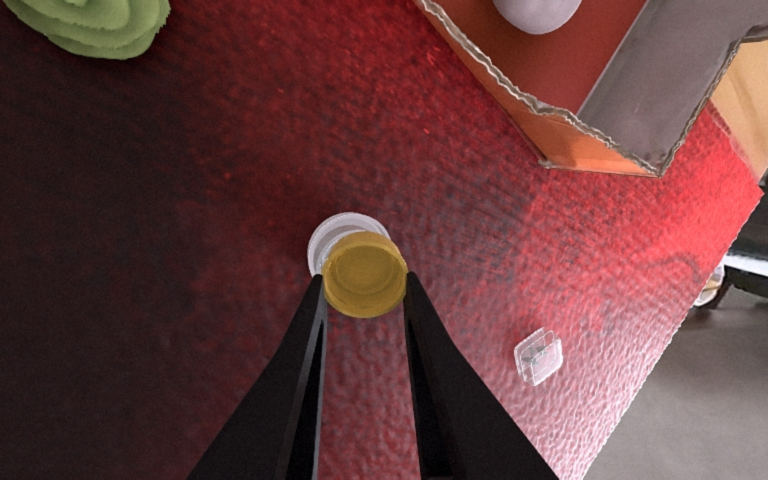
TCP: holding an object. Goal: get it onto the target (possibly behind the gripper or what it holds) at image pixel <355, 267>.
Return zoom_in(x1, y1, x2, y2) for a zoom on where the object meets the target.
zoom_in(260, 140, 450, 330)
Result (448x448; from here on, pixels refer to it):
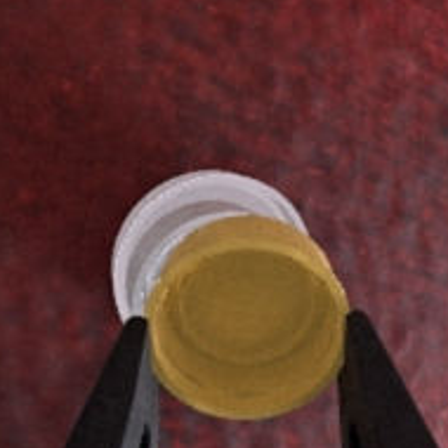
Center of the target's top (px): (224, 300)
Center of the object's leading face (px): (247, 294)
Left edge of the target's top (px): (131, 314)
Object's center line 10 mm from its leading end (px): (247, 324)
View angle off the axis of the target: 28°
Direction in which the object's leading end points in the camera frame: [-0.07, -0.39, 0.92]
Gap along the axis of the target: 14 mm
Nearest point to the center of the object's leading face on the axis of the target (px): (247, 328)
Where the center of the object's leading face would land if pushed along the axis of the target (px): (224, 268)

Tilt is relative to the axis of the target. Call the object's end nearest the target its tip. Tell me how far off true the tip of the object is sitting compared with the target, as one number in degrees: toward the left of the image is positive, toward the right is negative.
-18°

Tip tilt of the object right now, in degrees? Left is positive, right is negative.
-18°

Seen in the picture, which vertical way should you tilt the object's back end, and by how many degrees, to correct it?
Up, 6°

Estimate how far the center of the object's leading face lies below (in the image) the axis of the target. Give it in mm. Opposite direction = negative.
-6
